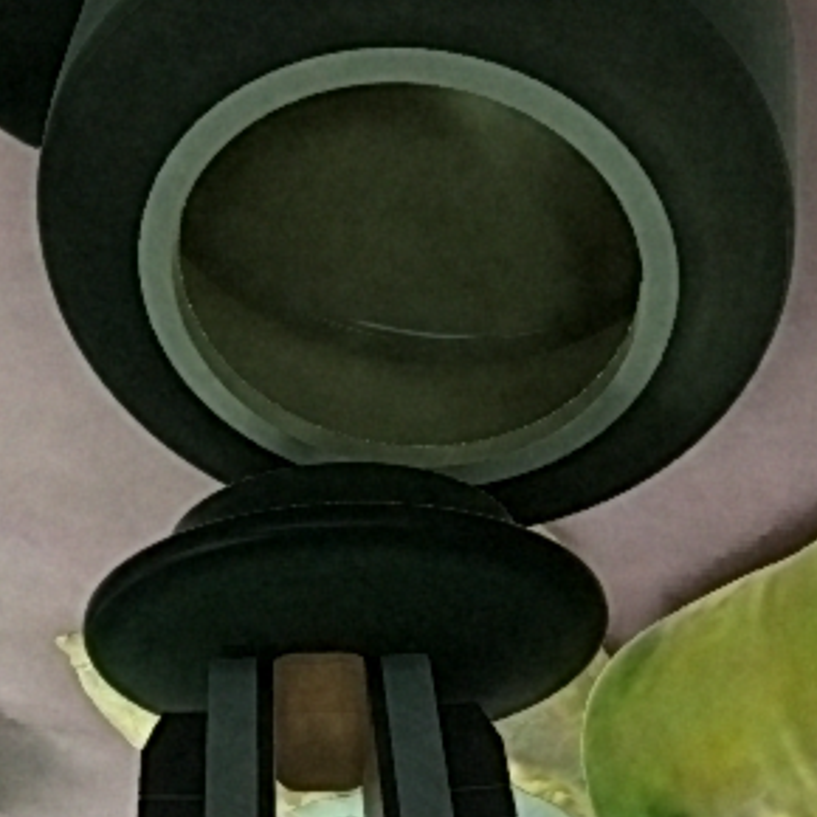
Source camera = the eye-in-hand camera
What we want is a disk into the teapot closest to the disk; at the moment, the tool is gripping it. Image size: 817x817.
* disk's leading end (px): (343, 555)
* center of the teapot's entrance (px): (405, 295)
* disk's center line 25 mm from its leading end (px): (349, 752)
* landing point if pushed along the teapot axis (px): (350, 511)
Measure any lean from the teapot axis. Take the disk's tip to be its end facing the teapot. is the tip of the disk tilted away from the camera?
no
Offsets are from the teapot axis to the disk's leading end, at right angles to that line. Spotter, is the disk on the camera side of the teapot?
No
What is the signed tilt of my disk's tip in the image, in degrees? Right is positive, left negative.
-10°
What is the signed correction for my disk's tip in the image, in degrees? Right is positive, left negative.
10°
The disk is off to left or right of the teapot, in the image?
Left
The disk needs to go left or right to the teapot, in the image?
Right
